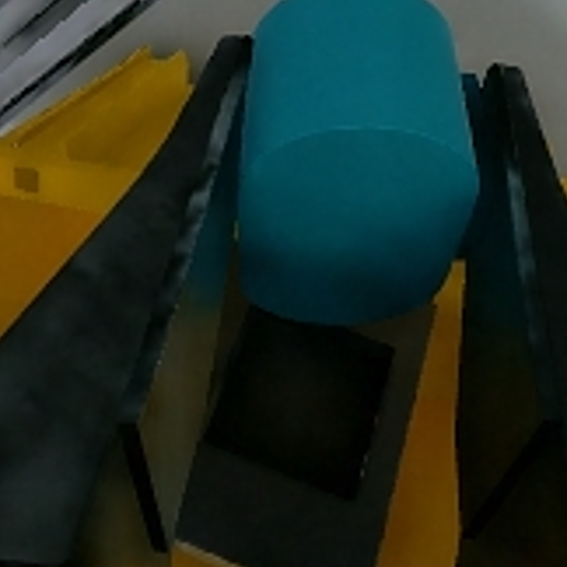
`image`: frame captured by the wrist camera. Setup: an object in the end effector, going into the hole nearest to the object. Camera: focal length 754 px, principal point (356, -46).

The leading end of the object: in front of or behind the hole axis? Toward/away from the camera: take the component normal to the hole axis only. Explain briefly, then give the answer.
Leading end at (333, 249), hole at (300, 390)
Gap along the axis ≈ 64.3 mm
Pushed straight in, it lands at (318, 351)
Its miss has a component of 40.9 px away from the viewer
Scale that way ≈ 4.08 px/mm
Offset = 40.9 / 4.08 = 10.0 mm
Answer: behind

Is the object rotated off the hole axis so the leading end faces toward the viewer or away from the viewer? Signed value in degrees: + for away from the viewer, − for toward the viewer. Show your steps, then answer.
Leading end at (333, 249)
50 mm back along its center line: (358, 101)
If it were straight, that would be at (353, 119)
The difference has a component of 19.2 px away from the viewer
At about 4.99 px/mm, that's 19.2 / 4.99 = 3.8 mm
Its rear end leans asin(3.8 / 50) = 4° that way, so its leading end points toward the viewer
Answer: -4

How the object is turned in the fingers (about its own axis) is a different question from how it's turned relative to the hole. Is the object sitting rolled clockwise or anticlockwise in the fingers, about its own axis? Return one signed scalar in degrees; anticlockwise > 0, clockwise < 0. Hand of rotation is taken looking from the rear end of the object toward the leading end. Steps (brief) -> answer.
Across its leading end, its midline runs from (298, 248) to (368, 250)
Square in the fingers, that would run from (298, 245) to (368, 253)
So it's rolled about 6° anticlockwise
Answer: +6

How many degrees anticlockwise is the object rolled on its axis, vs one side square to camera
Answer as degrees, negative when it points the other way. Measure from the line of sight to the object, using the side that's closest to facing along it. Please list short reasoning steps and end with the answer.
Across its leading end, its midline runs from (298, 248) to (368, 250)
Square to the camera, that would run from (298, 243) to (368, 255)
So it's rolled about 10° anticlockwise
Answer: +10

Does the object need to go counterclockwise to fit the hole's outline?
No

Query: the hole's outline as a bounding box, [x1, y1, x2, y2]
[194, 295, 395, 503]

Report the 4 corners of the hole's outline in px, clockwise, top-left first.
(253, 295), (395, 347), (354, 503), (194, 437)

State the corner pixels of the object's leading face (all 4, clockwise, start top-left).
(299, 183), (365, 184), (372, 325), (296, 325)

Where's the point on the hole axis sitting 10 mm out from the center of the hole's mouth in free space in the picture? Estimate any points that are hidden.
(301, 378)

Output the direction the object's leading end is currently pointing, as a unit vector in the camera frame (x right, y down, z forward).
[-0.10, 0.76, 0.64]

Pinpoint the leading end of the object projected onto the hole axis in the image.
(310, 294)

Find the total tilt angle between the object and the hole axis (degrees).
4°
